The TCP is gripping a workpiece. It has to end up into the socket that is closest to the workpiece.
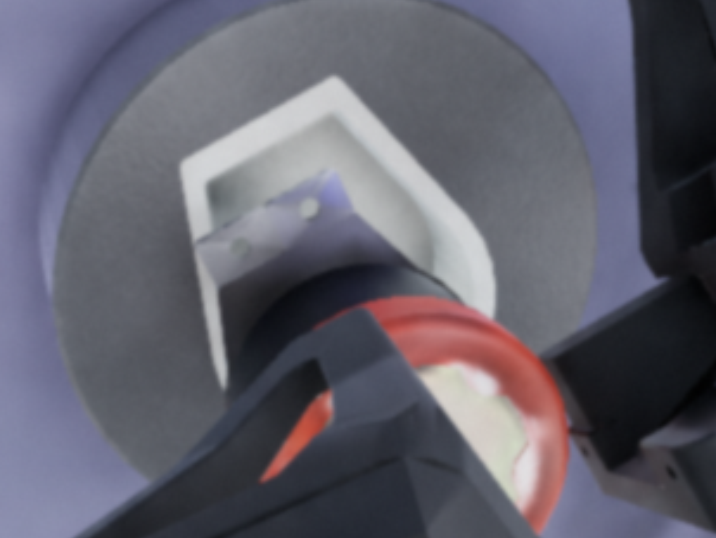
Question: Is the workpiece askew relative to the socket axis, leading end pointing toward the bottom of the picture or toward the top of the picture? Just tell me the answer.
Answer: Down
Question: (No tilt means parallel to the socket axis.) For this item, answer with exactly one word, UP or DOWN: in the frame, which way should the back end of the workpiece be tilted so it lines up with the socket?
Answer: DOWN
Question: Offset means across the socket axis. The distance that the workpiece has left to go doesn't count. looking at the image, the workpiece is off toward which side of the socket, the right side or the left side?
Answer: the left side
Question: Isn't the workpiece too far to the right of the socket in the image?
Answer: No
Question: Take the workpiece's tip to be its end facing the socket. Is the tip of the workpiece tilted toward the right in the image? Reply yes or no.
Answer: yes
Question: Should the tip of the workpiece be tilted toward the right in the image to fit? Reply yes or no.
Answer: no
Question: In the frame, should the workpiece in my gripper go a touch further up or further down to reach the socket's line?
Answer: up
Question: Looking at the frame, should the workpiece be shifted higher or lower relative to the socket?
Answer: Higher
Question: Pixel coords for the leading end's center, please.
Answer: [340, 356]
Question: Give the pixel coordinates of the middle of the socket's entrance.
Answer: [340, 288]
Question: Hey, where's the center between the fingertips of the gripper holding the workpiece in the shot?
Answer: [421, 444]
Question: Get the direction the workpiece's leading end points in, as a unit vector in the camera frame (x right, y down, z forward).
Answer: [-0.18, -0.38, 0.91]
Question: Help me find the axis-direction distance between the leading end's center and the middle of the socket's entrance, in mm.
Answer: 30 mm
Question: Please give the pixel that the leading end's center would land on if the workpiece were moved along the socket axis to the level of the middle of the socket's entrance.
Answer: [298, 297]
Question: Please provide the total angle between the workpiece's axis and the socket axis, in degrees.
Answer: 6 degrees
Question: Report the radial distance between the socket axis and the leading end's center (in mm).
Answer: 9 mm
